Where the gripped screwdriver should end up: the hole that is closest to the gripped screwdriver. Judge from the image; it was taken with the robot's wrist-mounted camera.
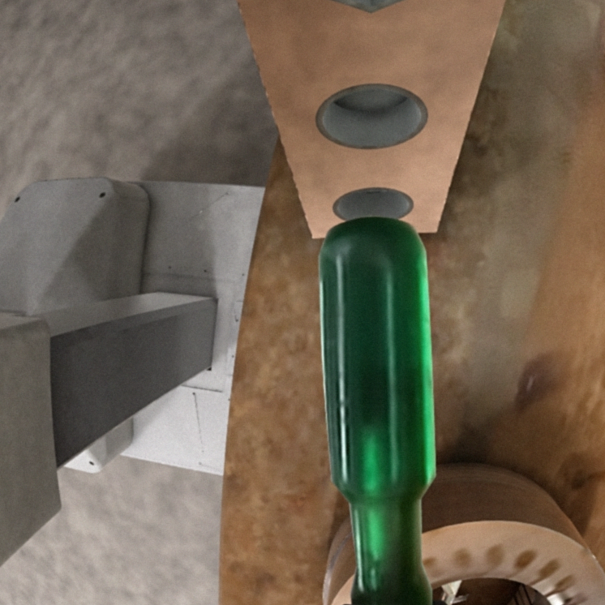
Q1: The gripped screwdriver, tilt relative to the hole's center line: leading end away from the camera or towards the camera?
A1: towards
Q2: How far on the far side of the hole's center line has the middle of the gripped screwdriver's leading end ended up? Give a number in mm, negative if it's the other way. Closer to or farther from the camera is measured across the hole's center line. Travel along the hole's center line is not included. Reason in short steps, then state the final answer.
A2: Leading end at (370, 221), hole at (371, 119)
Gap along the axis ≈ 32.3 mm
Pushed straight in, it lands at (365, 113)
Its miss has a component of 6.0 px towards the camera
Scale that way ≈ 2.34 px/mm
Offset = 6.0 / 2.34 = 2.6 mm
Answer: -2.6
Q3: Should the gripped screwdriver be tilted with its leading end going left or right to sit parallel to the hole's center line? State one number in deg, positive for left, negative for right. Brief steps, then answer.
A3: Leading end at (370, 221)
50 mm back along its center line: (380, 444)
If it were straight, that would be at (383, 446)
The difference has a component of 2.8 px left
At about 4.71 px/mm, that's 2.8 / 4.71 = 0.6 mm
Its tail end leans asin(0.6 / 50) = 1° that way, so its leading end points right
Answer: 1
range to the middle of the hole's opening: 12.8 cm
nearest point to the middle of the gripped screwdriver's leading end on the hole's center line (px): (377, 226)
